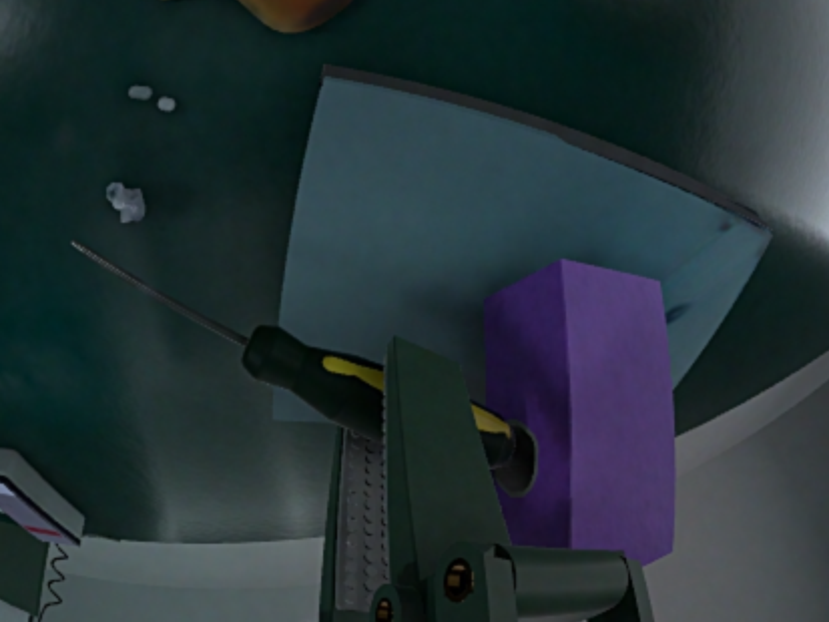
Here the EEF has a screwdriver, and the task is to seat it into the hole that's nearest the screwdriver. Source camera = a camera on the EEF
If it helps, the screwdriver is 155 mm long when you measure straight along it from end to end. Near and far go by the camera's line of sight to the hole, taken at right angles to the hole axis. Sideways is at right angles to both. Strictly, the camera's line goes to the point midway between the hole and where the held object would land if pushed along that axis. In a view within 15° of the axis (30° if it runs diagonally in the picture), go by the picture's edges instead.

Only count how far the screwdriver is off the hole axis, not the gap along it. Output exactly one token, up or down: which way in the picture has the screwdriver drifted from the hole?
up
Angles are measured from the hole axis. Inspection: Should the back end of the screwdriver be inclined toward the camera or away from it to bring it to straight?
The back end should be inclined 8° away from the camera.
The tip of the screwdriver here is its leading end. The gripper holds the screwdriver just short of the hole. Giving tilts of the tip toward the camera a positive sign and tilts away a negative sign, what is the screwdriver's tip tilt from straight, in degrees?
-8°
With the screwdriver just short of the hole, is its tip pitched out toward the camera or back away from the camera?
Back away from the camera
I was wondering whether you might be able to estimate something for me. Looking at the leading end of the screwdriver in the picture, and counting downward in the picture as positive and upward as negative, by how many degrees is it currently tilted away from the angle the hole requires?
+18°
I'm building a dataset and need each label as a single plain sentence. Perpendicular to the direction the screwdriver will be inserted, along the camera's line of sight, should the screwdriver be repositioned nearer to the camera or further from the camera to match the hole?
It should be repositioned further from the camera.
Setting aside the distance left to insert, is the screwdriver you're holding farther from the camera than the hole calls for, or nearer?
Nearer
